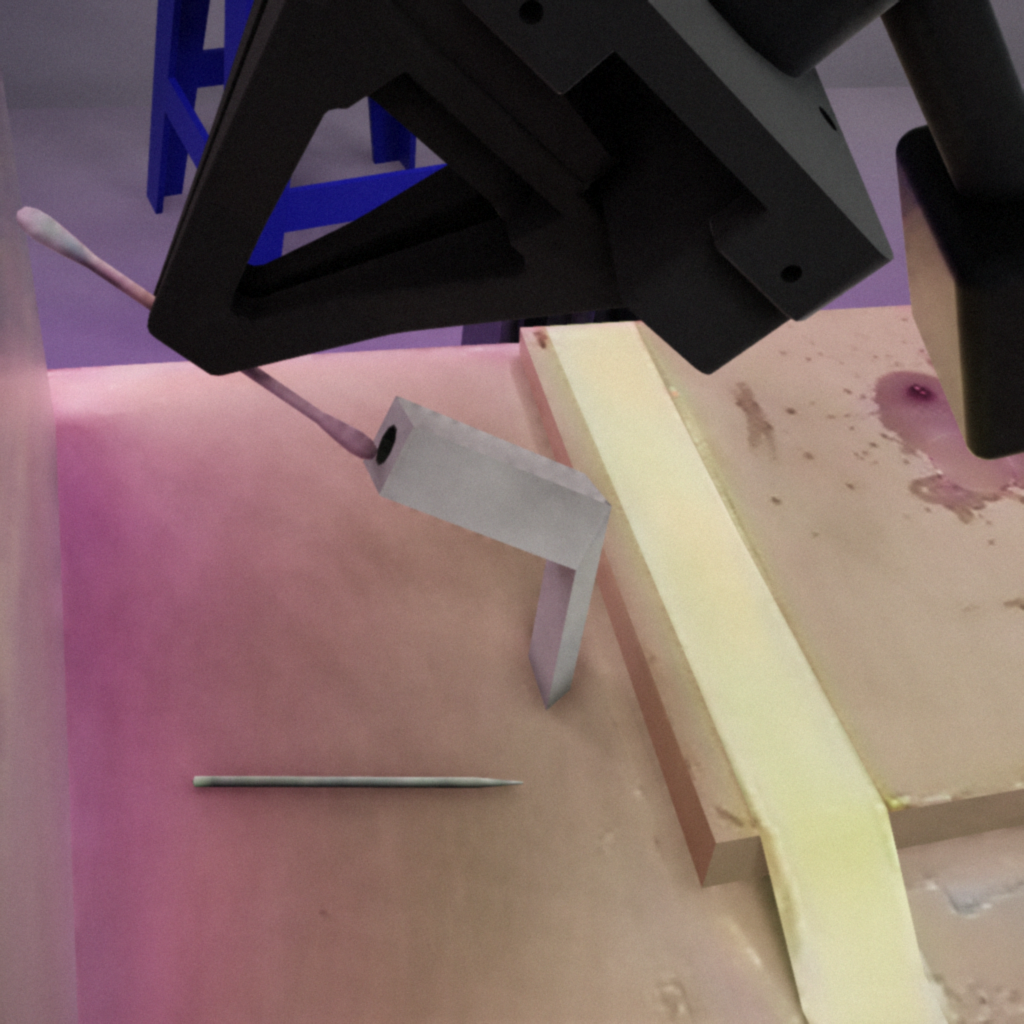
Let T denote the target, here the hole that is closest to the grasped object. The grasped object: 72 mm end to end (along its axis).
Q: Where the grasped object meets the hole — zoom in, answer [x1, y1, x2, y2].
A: [160, 280, 430, 550]
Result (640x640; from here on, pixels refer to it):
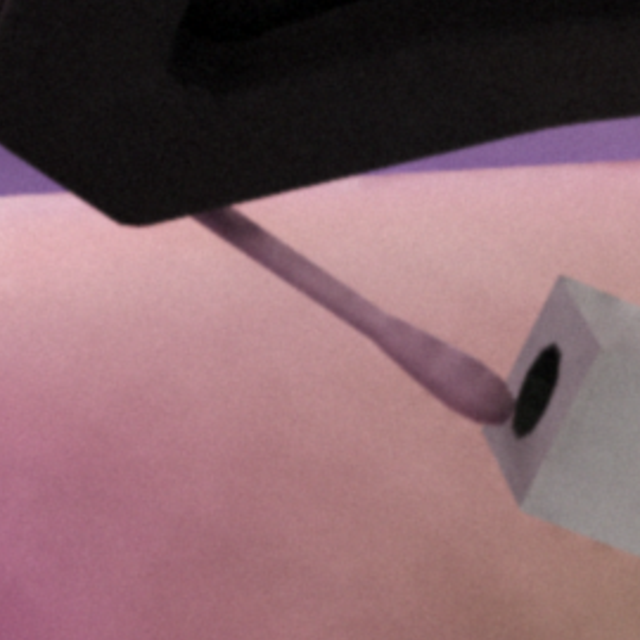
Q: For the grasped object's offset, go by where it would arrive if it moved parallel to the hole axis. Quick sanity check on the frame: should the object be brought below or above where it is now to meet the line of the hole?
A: Above
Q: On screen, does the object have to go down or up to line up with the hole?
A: Up
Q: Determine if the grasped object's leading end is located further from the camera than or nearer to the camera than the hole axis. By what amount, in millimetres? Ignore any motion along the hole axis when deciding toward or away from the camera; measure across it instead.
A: 2.0 mm further
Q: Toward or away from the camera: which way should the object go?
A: Toward the camera
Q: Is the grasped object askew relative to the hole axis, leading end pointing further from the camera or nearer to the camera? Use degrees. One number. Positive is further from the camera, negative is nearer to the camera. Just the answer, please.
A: 10
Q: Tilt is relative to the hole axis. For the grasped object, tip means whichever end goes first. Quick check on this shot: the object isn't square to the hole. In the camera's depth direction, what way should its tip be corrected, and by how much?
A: Toward the camera, 10°
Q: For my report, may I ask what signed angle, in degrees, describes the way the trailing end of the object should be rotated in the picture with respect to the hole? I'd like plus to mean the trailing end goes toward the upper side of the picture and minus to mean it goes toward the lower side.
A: -12°
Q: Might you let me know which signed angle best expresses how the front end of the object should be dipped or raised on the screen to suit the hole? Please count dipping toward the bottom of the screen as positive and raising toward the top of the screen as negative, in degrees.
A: -12°
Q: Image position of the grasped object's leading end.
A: [509, 415]
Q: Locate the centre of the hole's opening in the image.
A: [536, 391]
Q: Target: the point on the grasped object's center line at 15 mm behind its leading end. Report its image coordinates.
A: [357, 311]
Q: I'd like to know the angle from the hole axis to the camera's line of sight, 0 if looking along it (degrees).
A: 71
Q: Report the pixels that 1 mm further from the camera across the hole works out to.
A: 4.4
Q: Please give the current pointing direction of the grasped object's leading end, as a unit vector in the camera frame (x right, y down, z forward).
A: [0.68, 0.48, 0.55]
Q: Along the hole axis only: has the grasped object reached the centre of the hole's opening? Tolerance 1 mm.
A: Yes
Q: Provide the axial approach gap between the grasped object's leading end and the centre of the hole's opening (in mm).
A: 0.6
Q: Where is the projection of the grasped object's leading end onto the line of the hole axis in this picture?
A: [529, 388]
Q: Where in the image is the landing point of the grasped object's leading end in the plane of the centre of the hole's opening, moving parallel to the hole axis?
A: [516, 418]
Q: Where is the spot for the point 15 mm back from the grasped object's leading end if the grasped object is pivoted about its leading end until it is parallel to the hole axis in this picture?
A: [327, 344]
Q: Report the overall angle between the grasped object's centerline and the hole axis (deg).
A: 15
